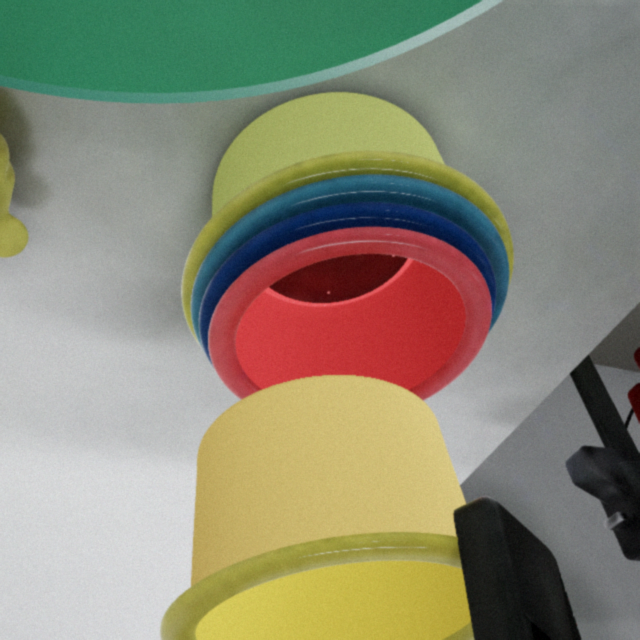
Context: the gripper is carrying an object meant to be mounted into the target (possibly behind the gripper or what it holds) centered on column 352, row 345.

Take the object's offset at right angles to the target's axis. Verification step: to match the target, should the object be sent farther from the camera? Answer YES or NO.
NO

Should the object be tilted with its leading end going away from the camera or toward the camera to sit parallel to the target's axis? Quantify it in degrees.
toward, 1°

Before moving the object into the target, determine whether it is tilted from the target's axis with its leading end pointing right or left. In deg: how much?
0°

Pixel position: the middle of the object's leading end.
(318, 443)

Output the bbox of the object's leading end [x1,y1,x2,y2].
[202, 369, 431, 502]

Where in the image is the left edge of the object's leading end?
(205, 463)

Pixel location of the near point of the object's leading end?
(302, 372)

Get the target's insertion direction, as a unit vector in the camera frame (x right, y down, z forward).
[-0.12, -0.73, 0.68]

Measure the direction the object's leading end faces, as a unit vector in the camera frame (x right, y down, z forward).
[-0.12, -0.71, 0.69]

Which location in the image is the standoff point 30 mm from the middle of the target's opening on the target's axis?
(374, 452)

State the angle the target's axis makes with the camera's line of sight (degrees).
50°

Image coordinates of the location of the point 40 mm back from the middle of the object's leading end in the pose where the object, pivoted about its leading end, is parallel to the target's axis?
(344, 629)

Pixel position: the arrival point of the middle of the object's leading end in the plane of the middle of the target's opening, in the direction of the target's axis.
(307, 364)
